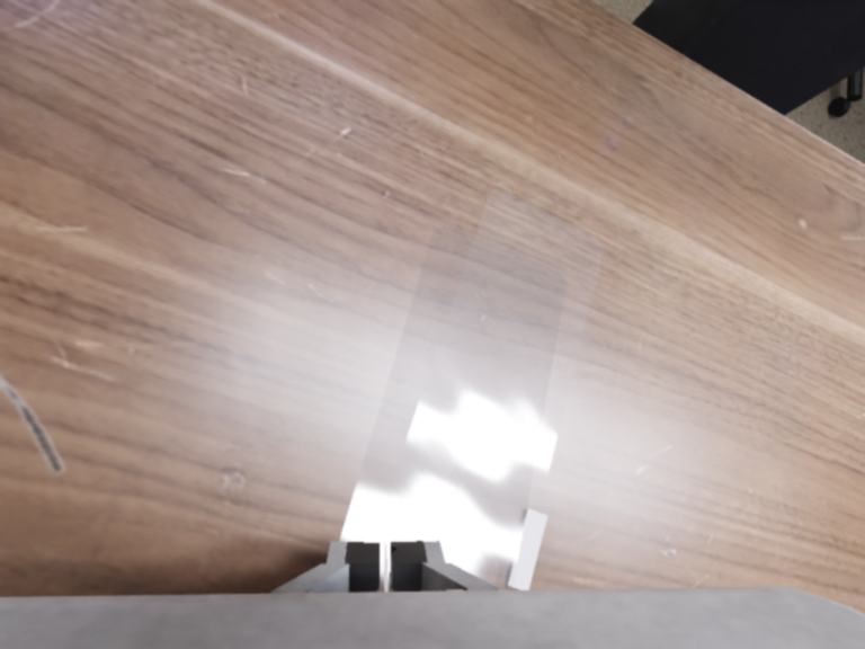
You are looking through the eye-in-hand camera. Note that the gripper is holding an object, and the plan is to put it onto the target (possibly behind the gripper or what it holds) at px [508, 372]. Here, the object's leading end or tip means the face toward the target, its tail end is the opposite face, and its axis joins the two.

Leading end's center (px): [461, 424]
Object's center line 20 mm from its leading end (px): [482, 412]
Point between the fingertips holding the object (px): [384, 563]
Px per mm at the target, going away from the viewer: 2.2
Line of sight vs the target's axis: 29°
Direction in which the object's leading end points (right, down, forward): [-0.30, 0.35, 0.89]
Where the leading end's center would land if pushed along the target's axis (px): [447, 426]

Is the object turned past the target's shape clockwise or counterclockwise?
counterclockwise

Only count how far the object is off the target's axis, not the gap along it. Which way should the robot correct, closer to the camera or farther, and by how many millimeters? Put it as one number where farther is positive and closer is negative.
+31.4 mm

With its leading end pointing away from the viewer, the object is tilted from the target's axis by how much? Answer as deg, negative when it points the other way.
1

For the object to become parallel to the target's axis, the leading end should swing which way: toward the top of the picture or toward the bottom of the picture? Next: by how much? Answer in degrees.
Up, 8°

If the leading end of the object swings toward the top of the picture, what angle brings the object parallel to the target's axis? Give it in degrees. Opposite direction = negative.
8
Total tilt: 8°
